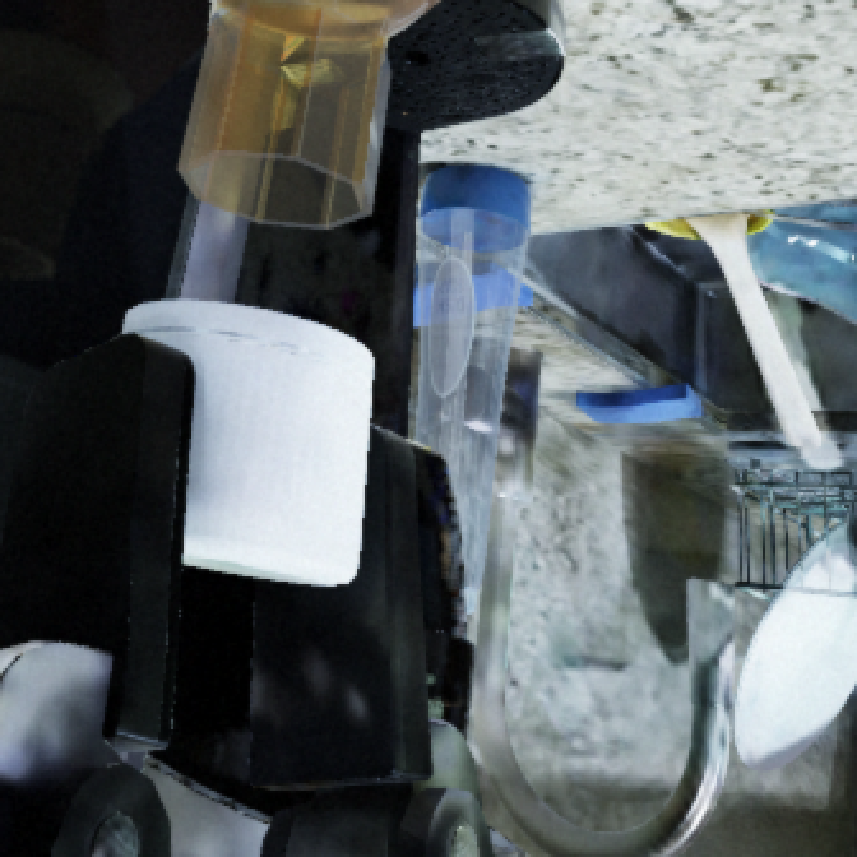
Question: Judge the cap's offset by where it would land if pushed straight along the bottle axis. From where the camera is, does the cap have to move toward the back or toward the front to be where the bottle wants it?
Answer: front
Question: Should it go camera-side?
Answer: Yes.
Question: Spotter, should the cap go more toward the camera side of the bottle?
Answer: Yes
